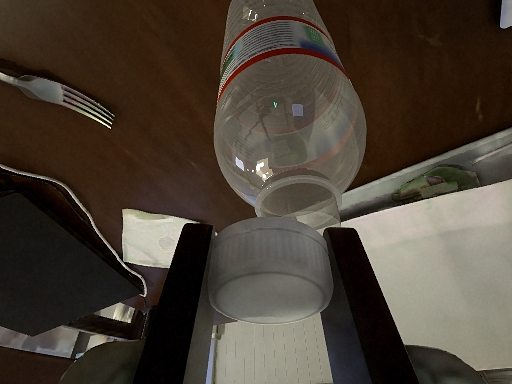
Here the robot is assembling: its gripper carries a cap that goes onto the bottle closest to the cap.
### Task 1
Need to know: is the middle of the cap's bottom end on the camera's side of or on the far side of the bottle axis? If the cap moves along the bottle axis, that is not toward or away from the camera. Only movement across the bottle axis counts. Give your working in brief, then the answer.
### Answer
Leading end at [268, 254], bottle at [302, 234]
Gap along the axis ≈ 13.9 mm
Pushed straight on, it lands at [266, 209]
Its miss has a component of 28.1 px towards the camera
Scale that way ≈ 1.9 px/mm
Offset = 28.1 / 1.9 = 14.8 mm
Answer: Camera's side

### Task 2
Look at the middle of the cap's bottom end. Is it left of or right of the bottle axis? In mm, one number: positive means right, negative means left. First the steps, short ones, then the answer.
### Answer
Leading end at [268, 254], bottle at [302, 234]
Gap along the axis ≈ 13.9 mm
Pushed straight on, it lands at [266, 209]
Its miss has a component of 33.1 px left
Scale that way ≈ 3.38 px/mm
Offset = 33.1 / 3.38 = 9.8 mm
Answer: -9.8

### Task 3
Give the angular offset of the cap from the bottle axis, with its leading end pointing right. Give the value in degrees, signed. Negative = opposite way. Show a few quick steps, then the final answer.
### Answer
Leading end at [268, 254]
10 mm back along its center line: [269, 293]
If it were straight, that would be at [270, 295]
The difference has a component of 0.9 px left
At about 4.51 px/mm, that's 0.9 / 4.51 = 0.2 mm
Its tail end leans asin(0.2 / 10) = 1° that way, so its leading end points right
Answer: +1

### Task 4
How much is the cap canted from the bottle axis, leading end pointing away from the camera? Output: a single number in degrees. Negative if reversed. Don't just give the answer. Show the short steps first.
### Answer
Leading end at [268, 254]
10 mm back along its center line: [269, 293]
If it were straight, that would be at [270, 295]
The difference has a component of 1.9 px towards the camera
At about 1.72 px/mm, that's 1.9 / 1.72 = 1.1 mm
Its tail end leans asin(1.1 / 10) = 6° that way, so its leading end points away from the camera
Answer: +6
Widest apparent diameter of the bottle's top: 79 px
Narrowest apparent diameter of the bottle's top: 42 px
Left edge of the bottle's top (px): [262, 238]
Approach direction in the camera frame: [-0.02, -0.76, 0.65]
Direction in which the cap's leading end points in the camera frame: [0.02, -0.68, 0.73]
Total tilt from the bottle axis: 7°
